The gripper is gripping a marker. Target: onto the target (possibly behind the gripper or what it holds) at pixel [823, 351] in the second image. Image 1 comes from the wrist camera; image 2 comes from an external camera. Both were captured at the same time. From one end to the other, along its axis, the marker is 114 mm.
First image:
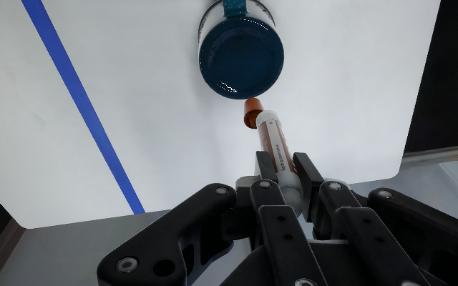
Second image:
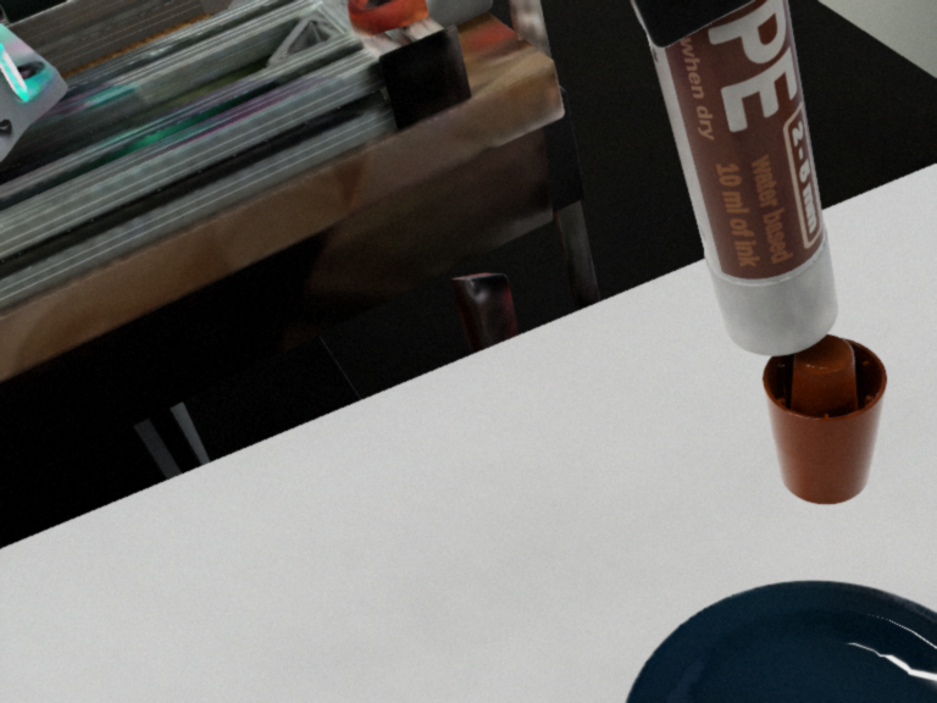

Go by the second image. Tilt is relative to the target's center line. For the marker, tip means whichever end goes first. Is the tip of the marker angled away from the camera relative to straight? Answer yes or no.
yes
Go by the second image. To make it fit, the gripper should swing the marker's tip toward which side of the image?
Left
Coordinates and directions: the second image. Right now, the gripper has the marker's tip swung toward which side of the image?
Right
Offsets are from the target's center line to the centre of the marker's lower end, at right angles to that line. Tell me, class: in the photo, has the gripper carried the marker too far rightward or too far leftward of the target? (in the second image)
It has carried it too far leftward.
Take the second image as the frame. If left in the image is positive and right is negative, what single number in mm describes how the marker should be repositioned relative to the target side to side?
-6 mm
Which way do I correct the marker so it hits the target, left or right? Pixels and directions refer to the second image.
right
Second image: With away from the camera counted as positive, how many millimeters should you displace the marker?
-6 mm
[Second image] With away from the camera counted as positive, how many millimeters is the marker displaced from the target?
6 mm
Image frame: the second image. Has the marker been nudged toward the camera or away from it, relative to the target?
Away from it
